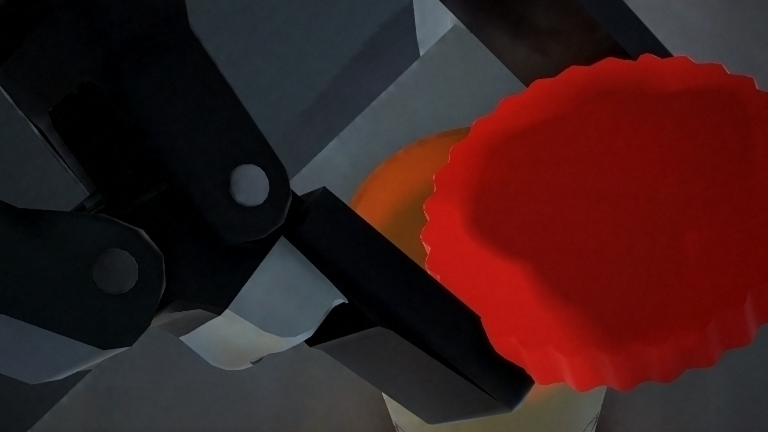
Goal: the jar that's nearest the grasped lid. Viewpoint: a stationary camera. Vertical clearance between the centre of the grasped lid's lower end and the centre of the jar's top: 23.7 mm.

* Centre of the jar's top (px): (487, 243)
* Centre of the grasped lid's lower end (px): (622, 230)
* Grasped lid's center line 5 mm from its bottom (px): (614, 205)
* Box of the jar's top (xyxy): [337, 124, 639, 377]
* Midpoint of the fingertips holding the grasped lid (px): (581, 256)
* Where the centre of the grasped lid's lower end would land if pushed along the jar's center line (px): (614, 322)
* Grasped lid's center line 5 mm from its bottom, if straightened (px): (624, 208)

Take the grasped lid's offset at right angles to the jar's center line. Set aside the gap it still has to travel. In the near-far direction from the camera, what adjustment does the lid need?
Move it farther from the camera.

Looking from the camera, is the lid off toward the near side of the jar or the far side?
Near side

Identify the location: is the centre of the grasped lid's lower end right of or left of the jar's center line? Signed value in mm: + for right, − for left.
+18.5

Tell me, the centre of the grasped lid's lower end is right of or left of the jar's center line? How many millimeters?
Right, 18.5 mm

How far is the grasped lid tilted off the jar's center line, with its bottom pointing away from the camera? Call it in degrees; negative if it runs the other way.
-6.7

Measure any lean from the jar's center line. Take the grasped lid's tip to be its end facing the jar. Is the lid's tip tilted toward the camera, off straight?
Yes.

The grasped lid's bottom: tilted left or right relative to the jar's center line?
Right

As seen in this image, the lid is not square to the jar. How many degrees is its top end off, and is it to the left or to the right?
13.7 degrees, to the left
